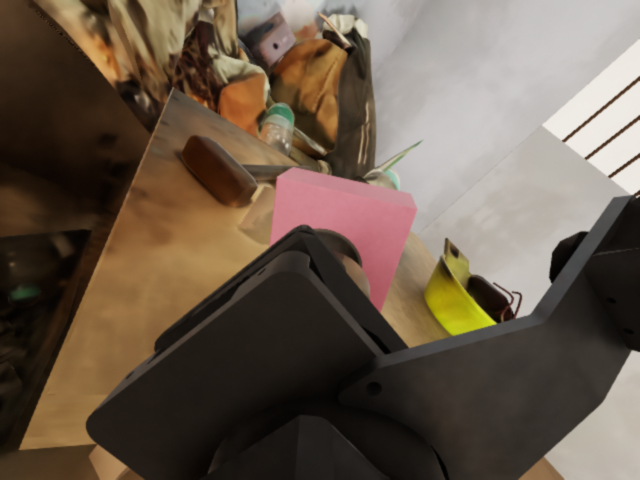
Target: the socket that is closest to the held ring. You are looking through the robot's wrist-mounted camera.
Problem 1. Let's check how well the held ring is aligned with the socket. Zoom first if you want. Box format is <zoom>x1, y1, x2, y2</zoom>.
<zoom>200, 180, 390, 370</zoom>
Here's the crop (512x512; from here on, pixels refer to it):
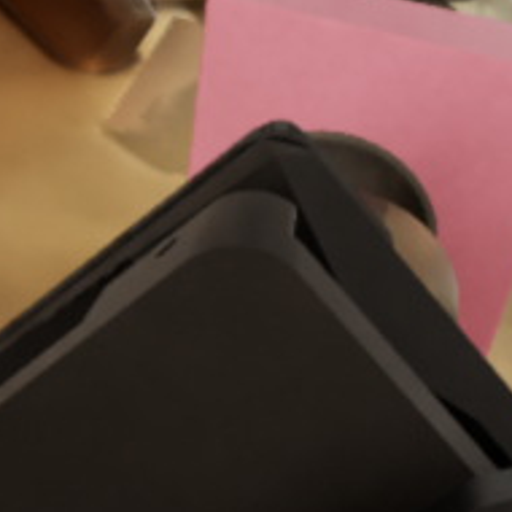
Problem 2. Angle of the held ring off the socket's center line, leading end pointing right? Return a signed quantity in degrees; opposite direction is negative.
-1
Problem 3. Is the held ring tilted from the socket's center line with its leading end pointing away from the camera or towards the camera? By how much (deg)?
1 degree away
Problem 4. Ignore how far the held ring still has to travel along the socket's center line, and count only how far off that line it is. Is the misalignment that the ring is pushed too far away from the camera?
No
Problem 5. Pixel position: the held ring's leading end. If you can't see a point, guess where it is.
[336, 294]
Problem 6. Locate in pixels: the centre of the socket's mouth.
[327, 231]
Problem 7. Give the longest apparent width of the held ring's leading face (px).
240
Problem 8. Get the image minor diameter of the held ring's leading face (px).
200
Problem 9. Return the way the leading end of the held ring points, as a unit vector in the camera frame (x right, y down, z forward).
[0.17, -0.40, 0.90]
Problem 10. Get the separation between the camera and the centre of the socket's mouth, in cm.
21.5 cm
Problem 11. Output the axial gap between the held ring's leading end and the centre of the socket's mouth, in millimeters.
40.8
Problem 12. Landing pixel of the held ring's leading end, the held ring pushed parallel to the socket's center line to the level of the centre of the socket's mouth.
[360, 212]
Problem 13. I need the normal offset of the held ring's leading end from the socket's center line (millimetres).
11.9
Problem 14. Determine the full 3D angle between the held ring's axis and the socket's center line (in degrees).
1
